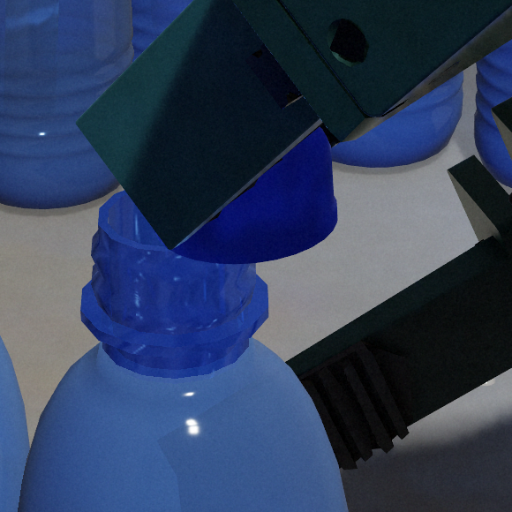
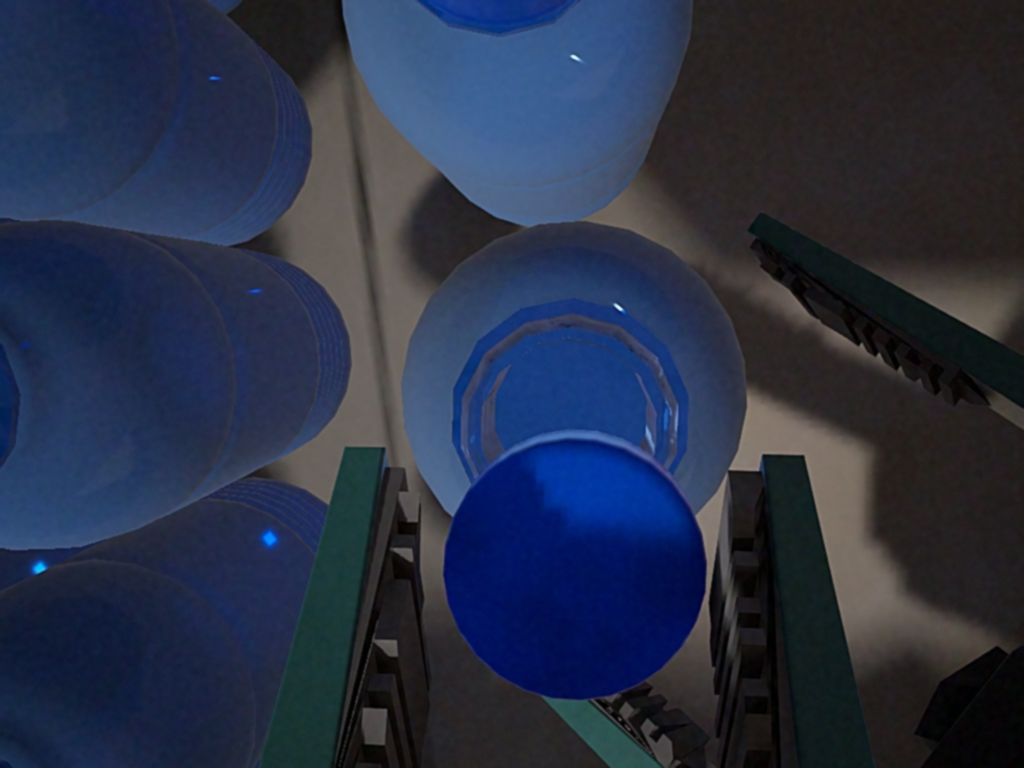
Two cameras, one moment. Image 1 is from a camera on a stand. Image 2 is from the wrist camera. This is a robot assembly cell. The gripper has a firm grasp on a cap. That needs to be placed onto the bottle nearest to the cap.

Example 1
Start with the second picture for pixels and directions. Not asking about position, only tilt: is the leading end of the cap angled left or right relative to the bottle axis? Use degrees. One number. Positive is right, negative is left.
0
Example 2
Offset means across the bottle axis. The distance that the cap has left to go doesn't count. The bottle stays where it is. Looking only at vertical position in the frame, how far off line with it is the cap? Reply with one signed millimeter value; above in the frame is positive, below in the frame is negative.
-14.3 mm
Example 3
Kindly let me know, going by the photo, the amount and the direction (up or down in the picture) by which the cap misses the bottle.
Down, 14.3 mm
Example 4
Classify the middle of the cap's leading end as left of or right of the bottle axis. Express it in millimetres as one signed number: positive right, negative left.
+0.9
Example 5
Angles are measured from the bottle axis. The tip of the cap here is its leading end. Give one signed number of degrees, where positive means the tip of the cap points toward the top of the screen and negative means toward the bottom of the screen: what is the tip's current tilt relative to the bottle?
-4
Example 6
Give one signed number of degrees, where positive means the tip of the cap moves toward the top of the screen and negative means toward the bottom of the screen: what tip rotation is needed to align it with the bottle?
4
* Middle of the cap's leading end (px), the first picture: [246, 221]
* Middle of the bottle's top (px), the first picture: [171, 214]
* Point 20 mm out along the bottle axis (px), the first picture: [168, 103]
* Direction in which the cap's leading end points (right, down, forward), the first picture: [0.08, 0.88, 0.46]
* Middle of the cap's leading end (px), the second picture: [575, 554]
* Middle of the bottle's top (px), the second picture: [568, 429]
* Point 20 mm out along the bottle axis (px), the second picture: [565, 449]
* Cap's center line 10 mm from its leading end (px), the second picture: [574, 566]
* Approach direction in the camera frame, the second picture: [0.06, -0.06, 1.00]
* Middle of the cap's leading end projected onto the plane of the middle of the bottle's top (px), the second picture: [575, 549]
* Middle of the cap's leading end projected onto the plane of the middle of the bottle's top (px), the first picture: [246, 237]
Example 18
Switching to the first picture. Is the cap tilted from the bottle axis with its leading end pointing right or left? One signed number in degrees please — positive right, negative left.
+3
